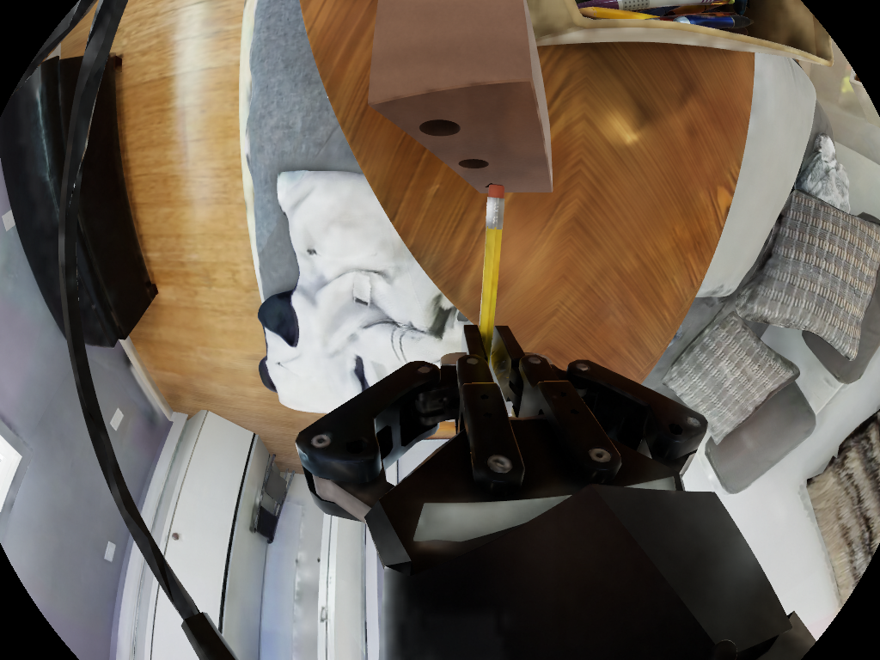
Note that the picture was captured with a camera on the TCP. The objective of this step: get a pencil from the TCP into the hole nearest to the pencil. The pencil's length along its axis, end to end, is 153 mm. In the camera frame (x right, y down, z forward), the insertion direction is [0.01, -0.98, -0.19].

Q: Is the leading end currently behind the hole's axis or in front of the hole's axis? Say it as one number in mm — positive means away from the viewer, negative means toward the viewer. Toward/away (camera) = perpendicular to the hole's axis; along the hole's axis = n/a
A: 0
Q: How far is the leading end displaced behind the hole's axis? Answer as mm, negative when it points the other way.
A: 0
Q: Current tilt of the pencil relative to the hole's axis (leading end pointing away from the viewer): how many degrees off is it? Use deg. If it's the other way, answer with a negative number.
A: -17.0
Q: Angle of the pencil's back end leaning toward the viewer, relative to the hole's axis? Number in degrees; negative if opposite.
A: -17.0
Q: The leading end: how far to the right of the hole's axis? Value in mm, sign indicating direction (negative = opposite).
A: 10
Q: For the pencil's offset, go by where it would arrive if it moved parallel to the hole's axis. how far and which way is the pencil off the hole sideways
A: 10 mm right
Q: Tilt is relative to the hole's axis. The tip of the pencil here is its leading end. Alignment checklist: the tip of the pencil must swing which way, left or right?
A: left
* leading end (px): (496, 184)
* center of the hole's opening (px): (473, 163)
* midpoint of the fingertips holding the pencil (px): (482, 343)
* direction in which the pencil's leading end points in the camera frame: [0.02, -0.88, -0.47]
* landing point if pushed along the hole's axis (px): (496, 164)
